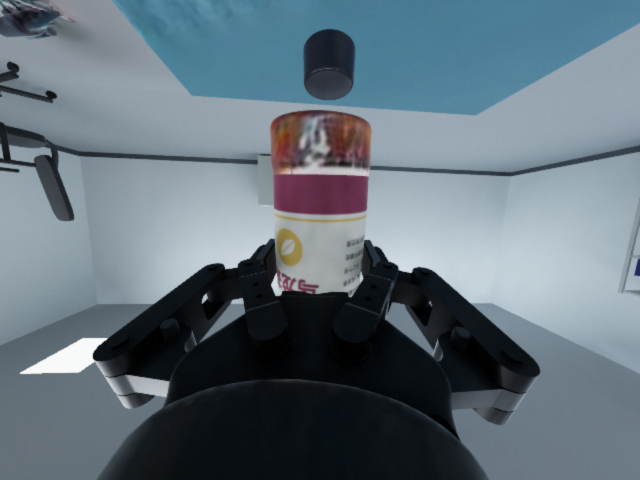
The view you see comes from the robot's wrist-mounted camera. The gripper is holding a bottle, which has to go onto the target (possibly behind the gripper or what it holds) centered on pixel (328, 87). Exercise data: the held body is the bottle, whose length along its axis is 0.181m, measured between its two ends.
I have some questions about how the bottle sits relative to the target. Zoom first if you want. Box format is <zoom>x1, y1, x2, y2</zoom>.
<zoom>150, 50, 430, 330</zoom>
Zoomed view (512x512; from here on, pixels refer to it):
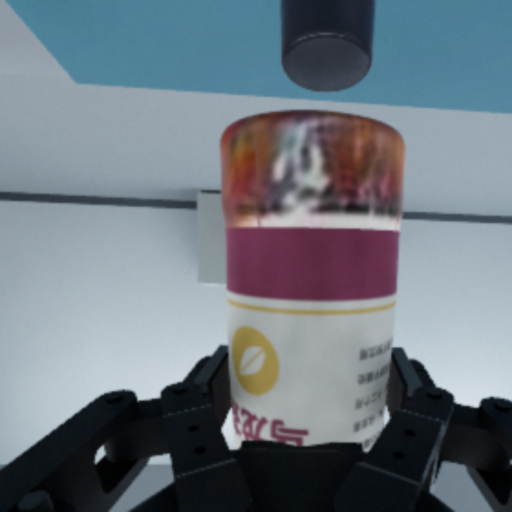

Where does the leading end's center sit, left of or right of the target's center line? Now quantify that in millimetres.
left, 4.0 mm

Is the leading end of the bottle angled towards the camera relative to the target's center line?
yes

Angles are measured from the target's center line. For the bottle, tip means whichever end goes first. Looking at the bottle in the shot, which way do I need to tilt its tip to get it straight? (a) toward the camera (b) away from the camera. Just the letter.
b
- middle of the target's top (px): (326, 68)
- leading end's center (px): (312, 135)
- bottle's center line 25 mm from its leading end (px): (311, 212)
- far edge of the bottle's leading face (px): (312, 155)
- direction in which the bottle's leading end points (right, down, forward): [0.02, -0.96, -0.29]
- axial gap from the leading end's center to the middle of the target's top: 20.4 mm
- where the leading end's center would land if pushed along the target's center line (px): (314, 71)
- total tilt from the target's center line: 10°
